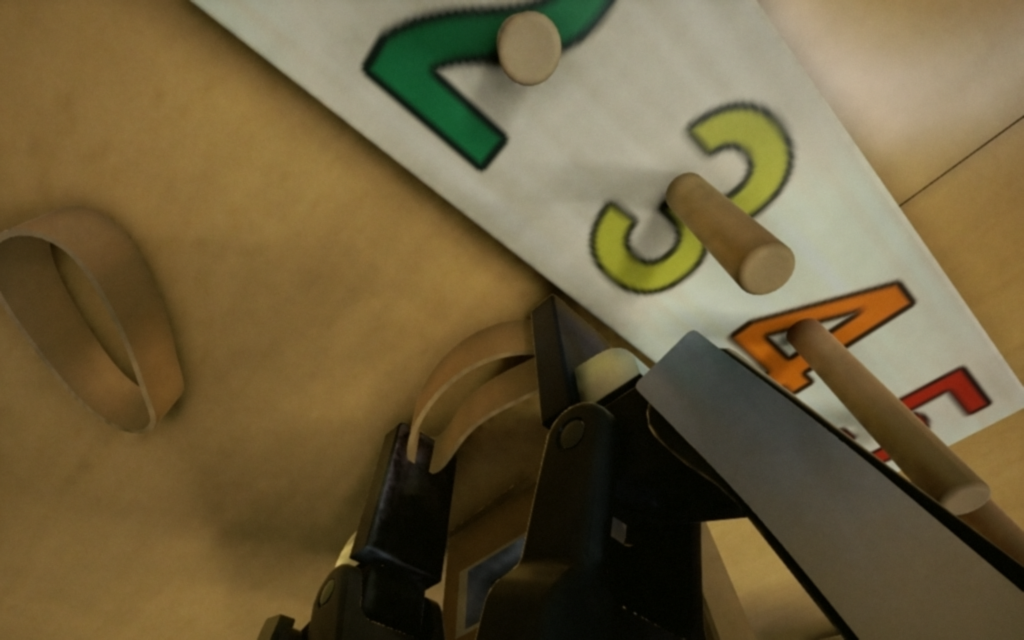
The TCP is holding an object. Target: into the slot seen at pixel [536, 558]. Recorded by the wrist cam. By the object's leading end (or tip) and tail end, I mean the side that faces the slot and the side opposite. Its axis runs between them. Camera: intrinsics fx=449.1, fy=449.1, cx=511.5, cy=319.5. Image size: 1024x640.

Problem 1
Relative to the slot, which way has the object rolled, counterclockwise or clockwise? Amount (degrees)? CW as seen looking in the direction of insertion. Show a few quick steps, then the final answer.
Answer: Across its leading end, its midline runs from (435, 458) to (573, 352)
Matched to the slot, that would run from (435, 458) to (573, 352)
So it's rolled about 0°
So: 0°
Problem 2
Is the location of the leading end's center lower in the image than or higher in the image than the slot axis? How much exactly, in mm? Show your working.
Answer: Leading end at (498, 409), slot at (536, 558)
Gap along the axis ≈ 34.4 mm
Pushed straight in, it lands at (582, 467)
Its miss has a component of 102.4 px up in the image
Scale that way ≈ 3.66 px/mm
Offset = 102.4 / 3.66 = 28.0 mm
So: Higher, 28.0 mm
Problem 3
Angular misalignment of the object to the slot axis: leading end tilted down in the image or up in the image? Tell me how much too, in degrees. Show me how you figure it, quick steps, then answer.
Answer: Leading end at (498, 409)
10 mm back along its center line: (470, 390)
If it were straight, that would be at (470, 390)
The difference has a component of 0.2 px down in the image
At about 3.93 px/mm, that's 0.2 / 3.93 = 0.1 mm
Its tail end leans asin(0.1 / 10) = 1° that way, so its leading end points up in the image
So: Up, 1°
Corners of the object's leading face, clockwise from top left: (437, 441), (569, 337), (577, 369), (432, 476)
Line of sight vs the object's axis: 60°
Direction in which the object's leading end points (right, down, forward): [0.71, 0.57, 0.41]
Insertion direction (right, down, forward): [0.71, 0.58, 0.40]
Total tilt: 1°
